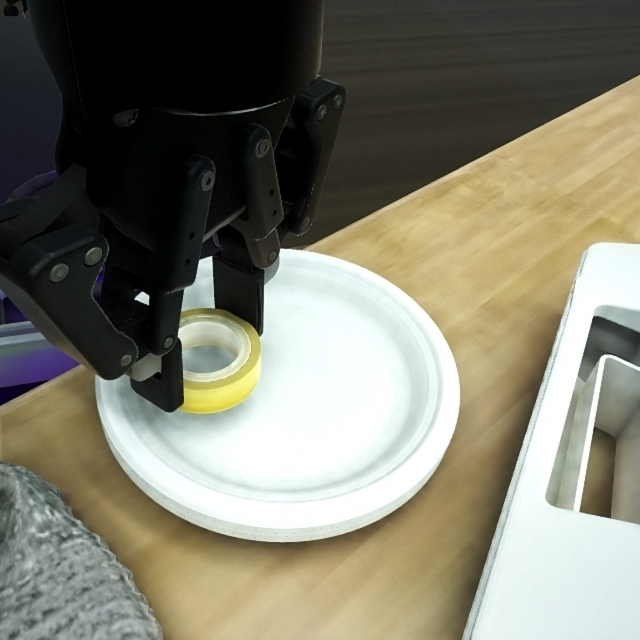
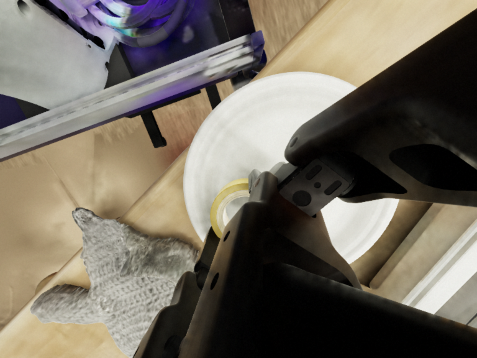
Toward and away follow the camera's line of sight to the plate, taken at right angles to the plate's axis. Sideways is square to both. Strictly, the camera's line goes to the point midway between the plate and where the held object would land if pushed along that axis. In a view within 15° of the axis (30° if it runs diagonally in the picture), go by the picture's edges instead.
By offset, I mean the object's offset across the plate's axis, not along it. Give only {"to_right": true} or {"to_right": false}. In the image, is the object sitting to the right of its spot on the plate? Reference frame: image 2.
{"to_right": false}
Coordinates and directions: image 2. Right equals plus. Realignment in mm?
33.5 mm
